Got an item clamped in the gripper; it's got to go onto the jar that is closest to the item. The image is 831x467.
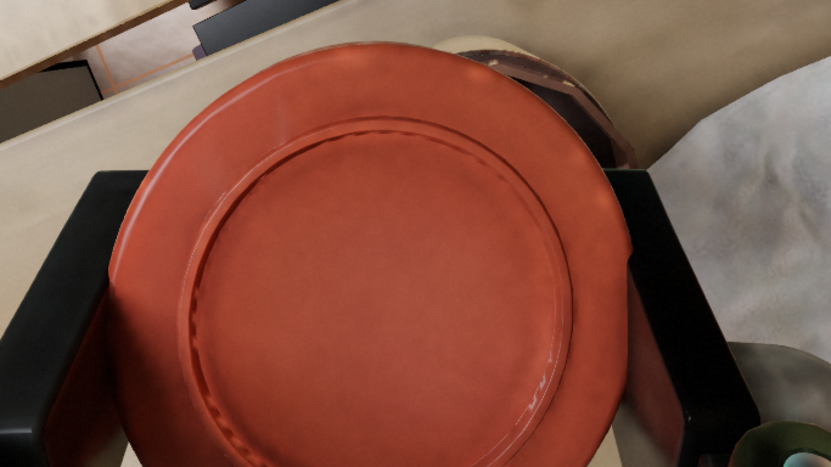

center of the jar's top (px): (493, 221)
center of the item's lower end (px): (373, 271)
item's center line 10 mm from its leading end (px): (374, 293)
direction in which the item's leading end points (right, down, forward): [-0.09, 0.05, 0.99]

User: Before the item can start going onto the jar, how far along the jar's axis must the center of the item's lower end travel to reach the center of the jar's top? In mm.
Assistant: Unclear when looking along the axis: about 28 to 42 mm. A look from the side would settle it.
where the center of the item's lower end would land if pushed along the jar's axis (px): (393, 211)
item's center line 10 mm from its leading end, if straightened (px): (363, 299)
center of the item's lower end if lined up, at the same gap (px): (502, 284)

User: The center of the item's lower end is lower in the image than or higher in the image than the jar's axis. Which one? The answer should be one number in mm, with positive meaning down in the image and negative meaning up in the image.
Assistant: -1.4

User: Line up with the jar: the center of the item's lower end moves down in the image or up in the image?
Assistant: down

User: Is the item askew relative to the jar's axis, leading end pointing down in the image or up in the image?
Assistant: down

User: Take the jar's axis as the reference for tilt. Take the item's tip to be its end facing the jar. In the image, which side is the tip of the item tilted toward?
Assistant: Left

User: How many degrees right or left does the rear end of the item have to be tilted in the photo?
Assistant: 7° left.
